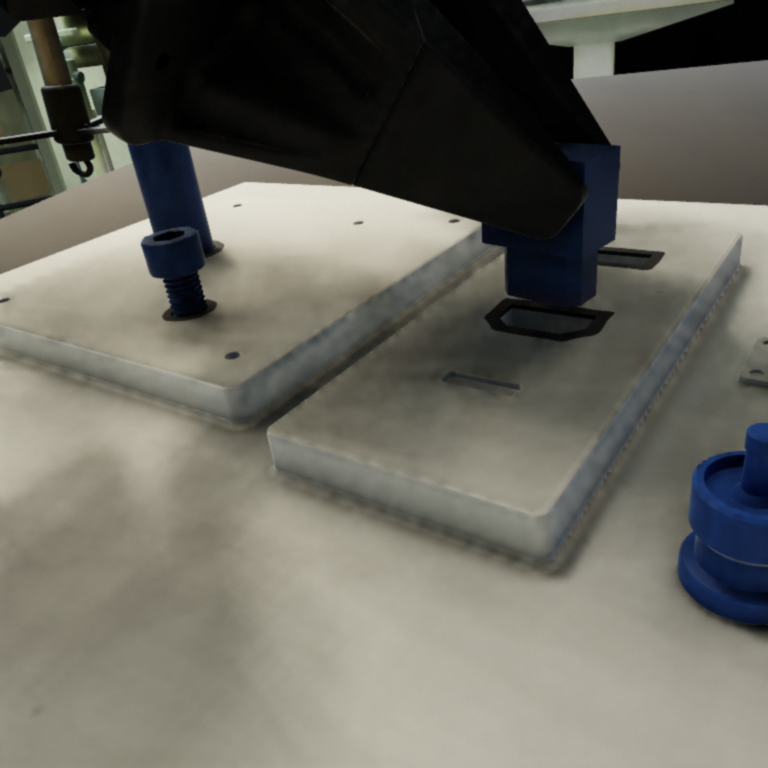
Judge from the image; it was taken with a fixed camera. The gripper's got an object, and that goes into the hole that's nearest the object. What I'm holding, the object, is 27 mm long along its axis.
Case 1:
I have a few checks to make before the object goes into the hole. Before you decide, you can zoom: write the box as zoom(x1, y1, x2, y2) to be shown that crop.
zoom(470, 210, 660, 400)
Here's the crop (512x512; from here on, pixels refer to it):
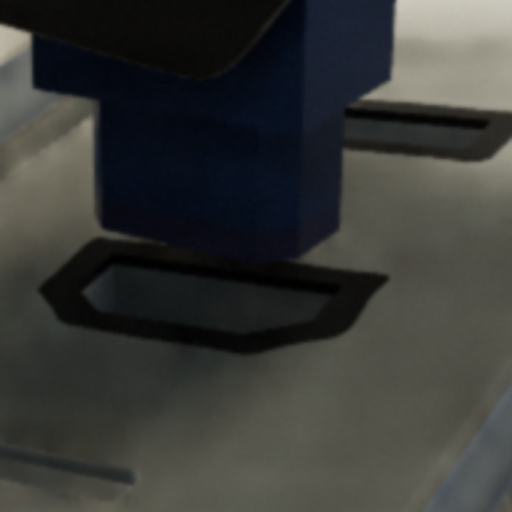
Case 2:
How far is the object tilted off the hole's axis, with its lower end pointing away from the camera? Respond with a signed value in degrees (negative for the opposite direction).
0
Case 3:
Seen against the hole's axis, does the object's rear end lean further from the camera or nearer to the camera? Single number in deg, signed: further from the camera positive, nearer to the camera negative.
0
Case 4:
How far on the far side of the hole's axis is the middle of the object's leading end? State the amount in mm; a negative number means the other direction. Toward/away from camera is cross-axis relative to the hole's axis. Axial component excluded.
-2
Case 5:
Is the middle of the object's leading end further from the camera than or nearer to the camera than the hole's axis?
Nearer
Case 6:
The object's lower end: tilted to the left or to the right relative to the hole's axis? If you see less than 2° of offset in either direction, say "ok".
ok
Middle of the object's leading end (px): x=206, y=226
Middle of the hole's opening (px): x=197, y=294
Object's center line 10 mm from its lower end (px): x=207, y=90
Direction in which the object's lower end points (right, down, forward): [0.11, 0.87, 0.49]
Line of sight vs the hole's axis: 65°
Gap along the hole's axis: 6 mm
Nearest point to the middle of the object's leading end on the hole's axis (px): x=195, y=214
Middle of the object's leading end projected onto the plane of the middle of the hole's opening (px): x=207, y=308
